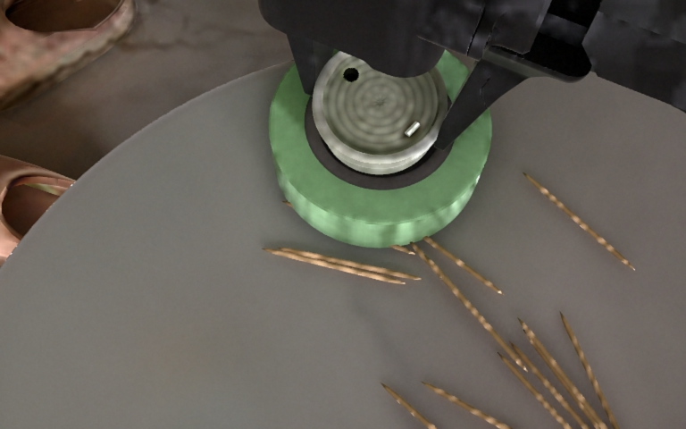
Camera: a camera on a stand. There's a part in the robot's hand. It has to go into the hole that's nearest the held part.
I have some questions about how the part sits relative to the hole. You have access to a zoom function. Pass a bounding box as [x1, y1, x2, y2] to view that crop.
[280, 0, 520, 240]
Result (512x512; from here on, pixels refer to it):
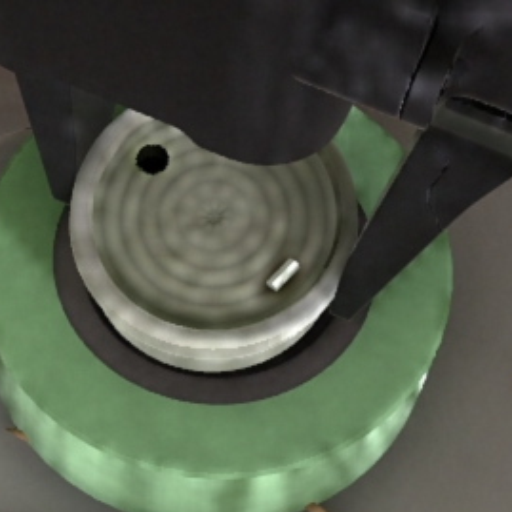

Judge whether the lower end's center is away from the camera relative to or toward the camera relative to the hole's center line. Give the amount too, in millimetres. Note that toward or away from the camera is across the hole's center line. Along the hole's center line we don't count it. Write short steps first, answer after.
Lower end at (212, 253), hole at (214, 257)
Gap along the axis ≈ 9.2 mm
Pushed straight in, it lands at (209, 277)
Its miss has a component of 20.4 px toward the camera
Scale that way ≈ 4.53 px/mm
Offset = 20.4 / 4.53 = 4.5 mm
So: 4.5 mm toward

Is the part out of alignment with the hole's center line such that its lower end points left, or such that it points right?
Right

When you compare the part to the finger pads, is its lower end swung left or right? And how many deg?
0 degrees

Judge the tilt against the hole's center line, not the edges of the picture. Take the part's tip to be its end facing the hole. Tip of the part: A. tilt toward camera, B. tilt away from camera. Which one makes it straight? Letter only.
A

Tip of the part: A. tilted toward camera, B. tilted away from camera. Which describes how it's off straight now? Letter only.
B
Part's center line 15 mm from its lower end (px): (213, 222)
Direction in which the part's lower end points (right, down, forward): [0.04, 0.25, 0.97]
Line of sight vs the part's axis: 22 degrees
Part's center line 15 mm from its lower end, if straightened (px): (217, 210)
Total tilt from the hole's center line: 9 degrees
